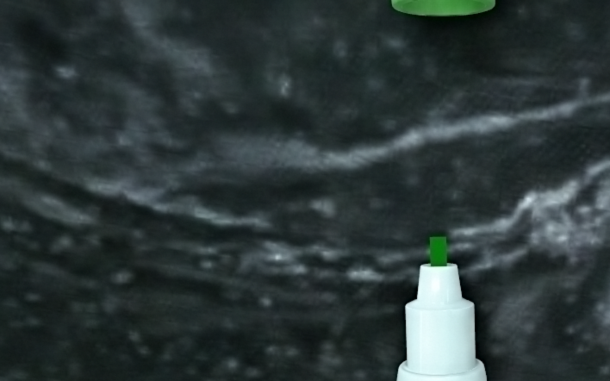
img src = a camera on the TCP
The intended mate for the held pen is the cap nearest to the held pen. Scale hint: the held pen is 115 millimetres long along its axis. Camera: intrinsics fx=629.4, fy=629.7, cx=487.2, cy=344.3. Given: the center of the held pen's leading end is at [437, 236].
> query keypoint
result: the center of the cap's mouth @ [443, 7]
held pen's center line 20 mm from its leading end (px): [441, 349]
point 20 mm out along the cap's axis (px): [448, 145]
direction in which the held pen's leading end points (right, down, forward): [-0.01, -0.97, -0.24]
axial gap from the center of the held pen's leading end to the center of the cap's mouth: 34.8 mm
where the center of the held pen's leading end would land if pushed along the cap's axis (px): [428, 9]
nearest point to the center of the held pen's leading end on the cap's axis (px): [452, 237]
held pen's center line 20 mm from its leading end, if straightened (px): [442, 346]
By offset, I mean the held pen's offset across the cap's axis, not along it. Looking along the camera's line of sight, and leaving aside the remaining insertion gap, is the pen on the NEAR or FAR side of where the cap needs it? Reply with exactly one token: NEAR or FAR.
FAR
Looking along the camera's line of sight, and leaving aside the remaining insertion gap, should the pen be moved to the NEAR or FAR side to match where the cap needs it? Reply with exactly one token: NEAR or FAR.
NEAR
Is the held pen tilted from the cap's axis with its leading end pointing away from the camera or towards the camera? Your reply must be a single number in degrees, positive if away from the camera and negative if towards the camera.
5
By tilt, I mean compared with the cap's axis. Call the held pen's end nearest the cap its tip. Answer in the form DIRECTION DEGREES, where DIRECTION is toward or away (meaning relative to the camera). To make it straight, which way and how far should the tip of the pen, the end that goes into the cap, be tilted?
toward 5
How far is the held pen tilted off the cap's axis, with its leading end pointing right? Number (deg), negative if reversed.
1
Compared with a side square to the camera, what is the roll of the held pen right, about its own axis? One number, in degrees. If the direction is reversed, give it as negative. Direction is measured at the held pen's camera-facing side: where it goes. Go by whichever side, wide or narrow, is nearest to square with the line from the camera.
2
